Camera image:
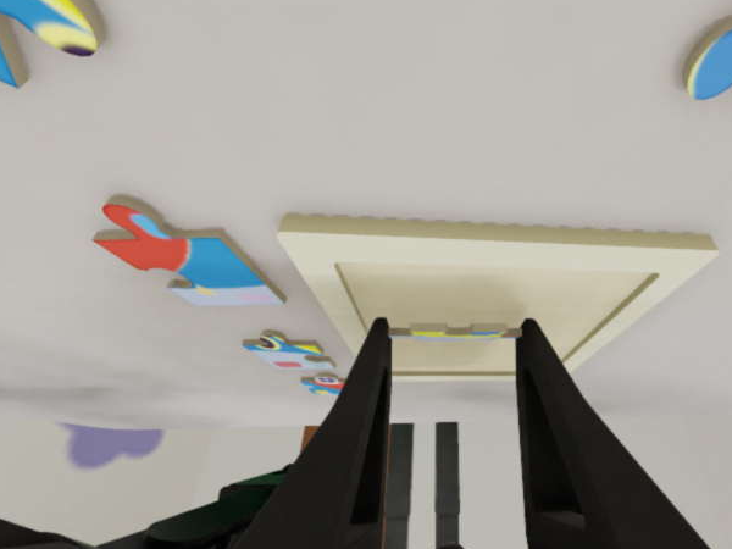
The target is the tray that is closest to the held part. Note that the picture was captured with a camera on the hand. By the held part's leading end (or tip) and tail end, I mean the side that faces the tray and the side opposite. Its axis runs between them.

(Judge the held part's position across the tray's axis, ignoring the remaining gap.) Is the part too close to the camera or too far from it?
Too close
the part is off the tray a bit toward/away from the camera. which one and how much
toward, 15.3 mm
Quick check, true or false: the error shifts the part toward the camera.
True
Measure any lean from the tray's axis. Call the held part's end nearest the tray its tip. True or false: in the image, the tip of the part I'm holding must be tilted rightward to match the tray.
False
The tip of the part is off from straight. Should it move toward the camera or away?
away
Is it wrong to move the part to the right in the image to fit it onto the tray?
No
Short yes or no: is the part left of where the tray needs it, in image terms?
Yes
